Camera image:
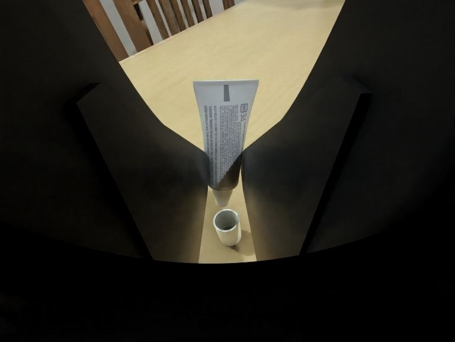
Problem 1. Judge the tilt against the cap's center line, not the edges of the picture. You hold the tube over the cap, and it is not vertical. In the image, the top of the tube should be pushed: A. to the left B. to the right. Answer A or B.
A
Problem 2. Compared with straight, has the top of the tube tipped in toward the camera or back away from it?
It has tipped 5.8 degrees back away from the camera.
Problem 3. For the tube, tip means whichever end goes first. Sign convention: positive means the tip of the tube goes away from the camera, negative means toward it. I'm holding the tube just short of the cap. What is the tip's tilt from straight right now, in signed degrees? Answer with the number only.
-5.8
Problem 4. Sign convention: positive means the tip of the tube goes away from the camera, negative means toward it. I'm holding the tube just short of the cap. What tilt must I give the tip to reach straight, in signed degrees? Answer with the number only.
5.8
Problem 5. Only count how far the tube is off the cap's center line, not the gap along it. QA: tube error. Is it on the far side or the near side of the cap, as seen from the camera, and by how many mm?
Far side, 2.5 mm
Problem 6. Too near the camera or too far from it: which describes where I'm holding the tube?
Too far from it.
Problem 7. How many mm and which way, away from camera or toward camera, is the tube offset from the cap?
2.5 mm away from the camera.
